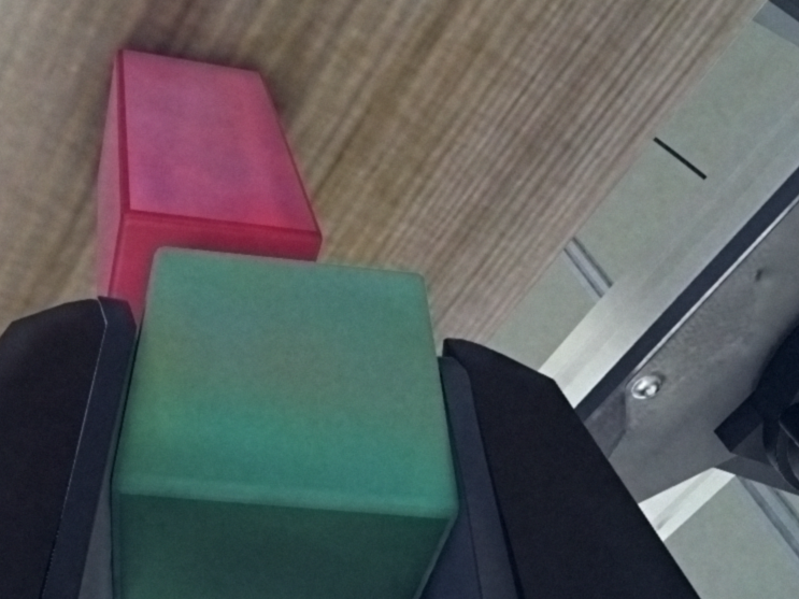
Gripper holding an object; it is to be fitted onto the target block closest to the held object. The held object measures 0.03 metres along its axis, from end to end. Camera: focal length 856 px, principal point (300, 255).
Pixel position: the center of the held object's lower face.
(277, 347)
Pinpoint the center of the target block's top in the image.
(207, 309)
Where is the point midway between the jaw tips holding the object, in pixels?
(277, 402)
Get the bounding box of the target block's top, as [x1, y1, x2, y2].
[94, 213, 327, 388]
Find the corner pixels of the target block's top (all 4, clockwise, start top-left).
(121, 213), (327, 237), (279, 388), (94, 376)
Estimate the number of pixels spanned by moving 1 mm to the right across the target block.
6.8
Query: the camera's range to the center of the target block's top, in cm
12.7 cm
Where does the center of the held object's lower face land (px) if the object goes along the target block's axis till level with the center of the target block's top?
(250, 237)
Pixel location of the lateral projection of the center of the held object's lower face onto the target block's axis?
(225, 425)
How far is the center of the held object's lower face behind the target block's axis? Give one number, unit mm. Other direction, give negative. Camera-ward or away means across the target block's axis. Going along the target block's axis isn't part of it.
-11
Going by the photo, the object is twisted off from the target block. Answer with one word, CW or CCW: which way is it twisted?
CCW
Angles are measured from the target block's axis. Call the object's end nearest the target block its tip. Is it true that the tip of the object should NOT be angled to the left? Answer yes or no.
no
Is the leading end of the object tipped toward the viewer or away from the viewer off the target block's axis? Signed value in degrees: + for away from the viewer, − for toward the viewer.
-5
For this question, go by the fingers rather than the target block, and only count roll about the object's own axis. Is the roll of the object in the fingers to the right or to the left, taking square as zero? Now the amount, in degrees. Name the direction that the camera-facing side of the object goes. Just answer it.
0 deg
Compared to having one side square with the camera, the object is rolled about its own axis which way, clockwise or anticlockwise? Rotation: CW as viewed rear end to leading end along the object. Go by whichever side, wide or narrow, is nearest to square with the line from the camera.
Clockwise
